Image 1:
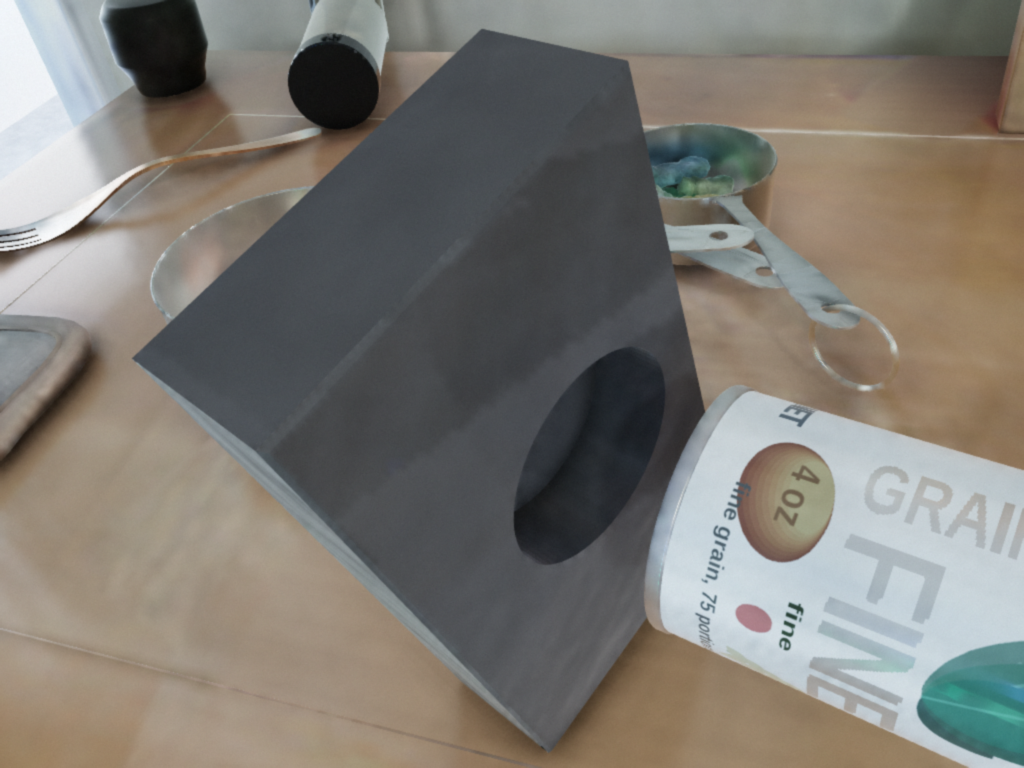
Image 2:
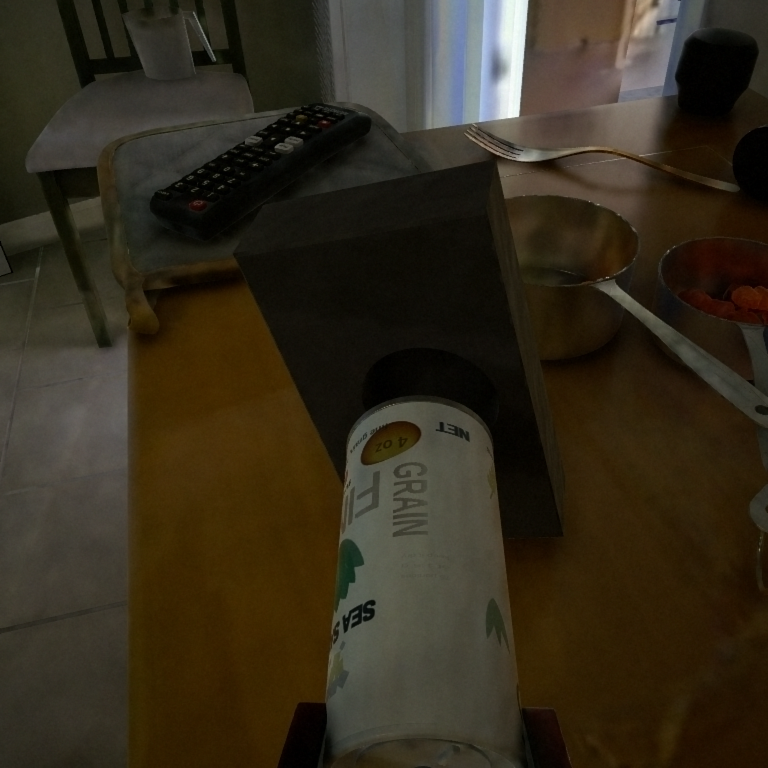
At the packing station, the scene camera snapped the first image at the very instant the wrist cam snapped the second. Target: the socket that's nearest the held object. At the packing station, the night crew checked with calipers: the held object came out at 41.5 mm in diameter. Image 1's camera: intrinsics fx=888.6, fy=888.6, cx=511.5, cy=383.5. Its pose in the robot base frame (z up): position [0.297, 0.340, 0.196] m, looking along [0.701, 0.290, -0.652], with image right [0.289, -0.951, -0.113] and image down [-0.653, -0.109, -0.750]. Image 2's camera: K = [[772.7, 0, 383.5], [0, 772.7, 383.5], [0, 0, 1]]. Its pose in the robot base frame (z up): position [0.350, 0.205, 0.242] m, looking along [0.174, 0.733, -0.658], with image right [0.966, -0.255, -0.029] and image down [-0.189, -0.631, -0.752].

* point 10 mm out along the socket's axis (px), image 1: [641, 483]

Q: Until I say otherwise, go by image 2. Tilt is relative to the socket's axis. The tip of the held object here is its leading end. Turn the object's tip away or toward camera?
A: toward

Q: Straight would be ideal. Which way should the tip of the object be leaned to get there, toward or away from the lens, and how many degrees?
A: Toward the lens, 2°
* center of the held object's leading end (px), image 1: [700, 506]
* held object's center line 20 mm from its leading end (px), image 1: [824, 552]
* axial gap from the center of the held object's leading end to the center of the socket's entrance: 22 mm
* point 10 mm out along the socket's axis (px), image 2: [424, 425]

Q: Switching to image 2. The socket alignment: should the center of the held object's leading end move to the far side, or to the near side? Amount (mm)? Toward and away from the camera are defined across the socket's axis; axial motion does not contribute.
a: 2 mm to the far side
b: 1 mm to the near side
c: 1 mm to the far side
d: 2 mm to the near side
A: a

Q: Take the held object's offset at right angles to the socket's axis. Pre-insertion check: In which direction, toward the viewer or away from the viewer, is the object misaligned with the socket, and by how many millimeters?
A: Toward the viewer, 2 mm
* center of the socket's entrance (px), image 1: [595, 458]
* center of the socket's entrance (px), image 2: [429, 402]
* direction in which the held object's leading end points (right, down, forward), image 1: [-0.83, -0.28, 0.48]
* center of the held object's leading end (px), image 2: [419, 449]
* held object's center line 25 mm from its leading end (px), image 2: [420, 518]
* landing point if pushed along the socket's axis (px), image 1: [596, 449]

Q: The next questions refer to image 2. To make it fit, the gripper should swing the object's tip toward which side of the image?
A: Right
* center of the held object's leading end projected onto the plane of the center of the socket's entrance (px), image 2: [430, 398]

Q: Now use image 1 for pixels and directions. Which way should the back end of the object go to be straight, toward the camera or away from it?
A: Toward the camera, by 5°.
